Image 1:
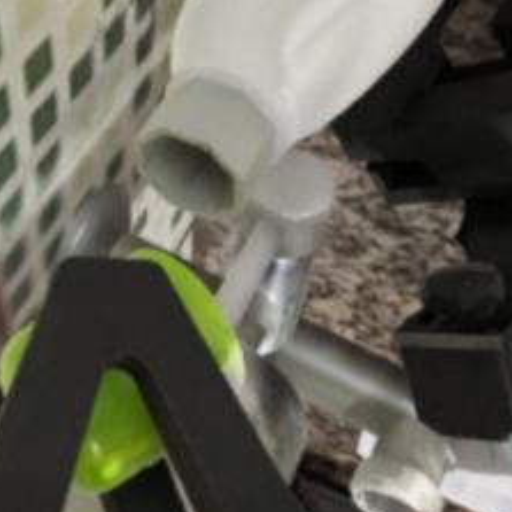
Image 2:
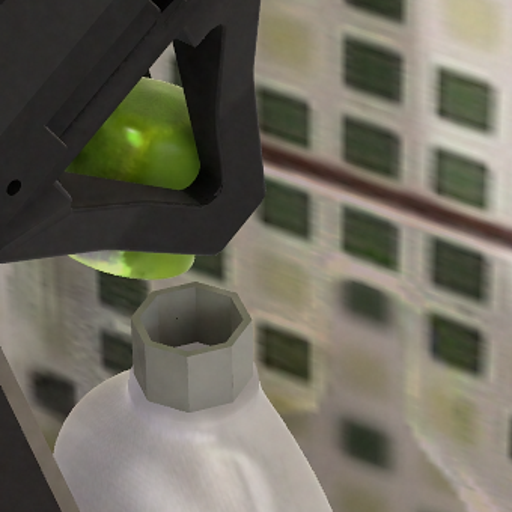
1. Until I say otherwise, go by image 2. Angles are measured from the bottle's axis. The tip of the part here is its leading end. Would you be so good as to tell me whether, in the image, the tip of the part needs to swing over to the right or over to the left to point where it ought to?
It needs to swing 17° over to the right.
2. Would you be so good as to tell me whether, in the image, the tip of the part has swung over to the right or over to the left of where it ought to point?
It has swung 17° over to the left.
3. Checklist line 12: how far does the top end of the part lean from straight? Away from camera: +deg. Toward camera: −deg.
13°
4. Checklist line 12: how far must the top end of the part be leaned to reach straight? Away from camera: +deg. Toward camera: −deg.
-13°
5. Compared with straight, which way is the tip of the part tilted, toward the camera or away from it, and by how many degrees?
Toward the camera, 13°
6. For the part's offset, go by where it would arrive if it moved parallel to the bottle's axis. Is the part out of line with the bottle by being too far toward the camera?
Yes
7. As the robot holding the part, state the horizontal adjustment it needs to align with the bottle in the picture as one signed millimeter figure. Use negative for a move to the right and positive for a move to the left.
-12.3 mm
